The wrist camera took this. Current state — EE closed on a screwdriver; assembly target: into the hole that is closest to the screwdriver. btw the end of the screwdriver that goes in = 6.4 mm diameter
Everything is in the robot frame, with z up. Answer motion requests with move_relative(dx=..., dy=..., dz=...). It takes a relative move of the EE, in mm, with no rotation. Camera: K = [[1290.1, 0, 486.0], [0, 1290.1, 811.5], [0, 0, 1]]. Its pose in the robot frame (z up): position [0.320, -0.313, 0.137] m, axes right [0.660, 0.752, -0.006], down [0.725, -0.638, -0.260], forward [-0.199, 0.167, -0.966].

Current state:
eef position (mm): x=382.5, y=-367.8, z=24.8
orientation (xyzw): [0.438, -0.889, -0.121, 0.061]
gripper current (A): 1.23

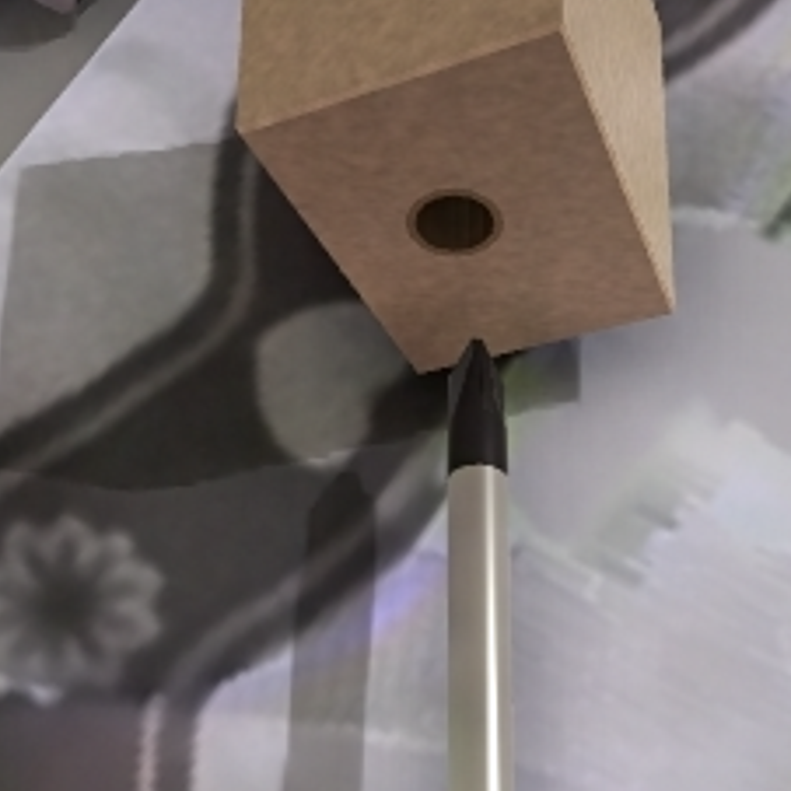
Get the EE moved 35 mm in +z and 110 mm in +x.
move_relative(dx=110.0, dy=0.0, dz=35.0)
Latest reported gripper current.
1.23 A
